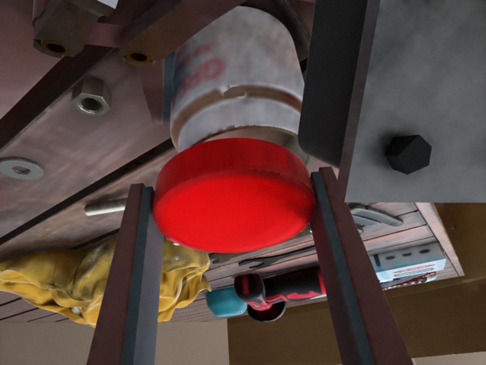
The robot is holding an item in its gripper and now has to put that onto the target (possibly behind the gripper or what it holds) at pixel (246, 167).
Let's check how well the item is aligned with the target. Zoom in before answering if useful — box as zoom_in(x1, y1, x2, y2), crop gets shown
zoom_in(100, 20, 370, 290)
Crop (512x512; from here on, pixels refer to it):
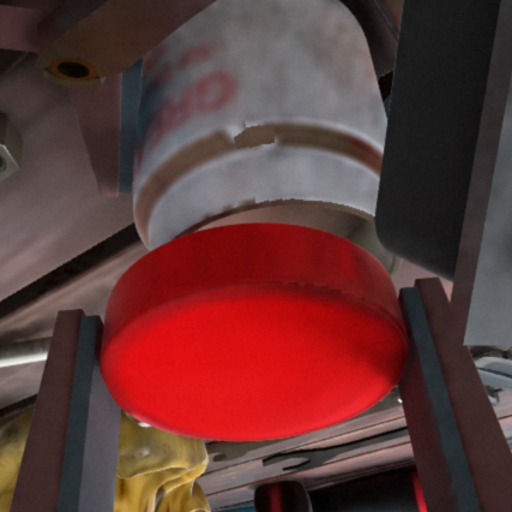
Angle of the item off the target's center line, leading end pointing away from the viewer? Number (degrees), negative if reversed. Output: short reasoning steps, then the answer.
If it were straight, the item would be seen about 64° from end-on
It's seen about 55° from end-on
Its tail end leans 64 - 55 = 9° toward the viewer, so its leading end points away from the viewer
So: +9
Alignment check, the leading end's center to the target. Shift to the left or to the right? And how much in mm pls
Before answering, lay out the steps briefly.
Leading end at (253, 322), target at (277, 278)
Gap along the axis ≈ 9.2 mm
Pushed straight on, it lands at (249, 281)
Its miss has a component of 29.0 px to the left
Scale that way ≈ 4.94 px/mm
Offset = 29.0 / 4.94 = 5.9 mm
So: Right, 5.9 mm
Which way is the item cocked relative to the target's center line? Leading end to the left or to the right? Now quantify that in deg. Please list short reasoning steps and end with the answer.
Leading end at (253, 322)
10 mm back along its center line: (256, 366)
If it were straight, that would be at (258, 369)
The difference has a component of 1.1 px to the left
At about 5.36 px/mm, that's 1.1 / 5.36 = 0.2 mm
Its tail end leans asin(0.2 / 10) = 1° that way, so its leading end points to the right
So: Right, 1 degree
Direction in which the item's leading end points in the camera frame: [-0.08, -0.80, 0.59]
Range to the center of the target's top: 12.3 cm
